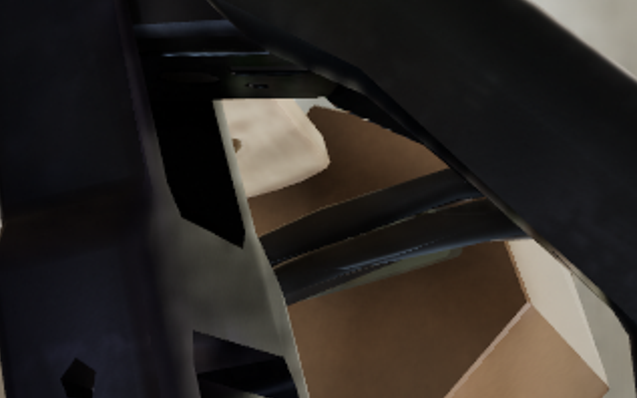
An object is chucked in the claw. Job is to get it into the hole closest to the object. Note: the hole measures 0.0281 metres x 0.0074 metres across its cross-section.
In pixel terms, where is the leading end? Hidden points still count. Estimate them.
[255, 180]
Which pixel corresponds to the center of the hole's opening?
[359, 256]
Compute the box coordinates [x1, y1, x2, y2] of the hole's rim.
[272, 211, 450, 298]
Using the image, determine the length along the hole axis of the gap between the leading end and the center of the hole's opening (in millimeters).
2.1
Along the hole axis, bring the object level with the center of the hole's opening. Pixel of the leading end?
[260, 184]
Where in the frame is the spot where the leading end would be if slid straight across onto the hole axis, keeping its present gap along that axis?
[354, 252]
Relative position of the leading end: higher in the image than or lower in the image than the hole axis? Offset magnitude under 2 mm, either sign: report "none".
higher
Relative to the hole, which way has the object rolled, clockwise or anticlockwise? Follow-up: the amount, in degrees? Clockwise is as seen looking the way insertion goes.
1° clockwise
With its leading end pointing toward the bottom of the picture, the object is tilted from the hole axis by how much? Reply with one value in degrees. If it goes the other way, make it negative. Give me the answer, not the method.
+2
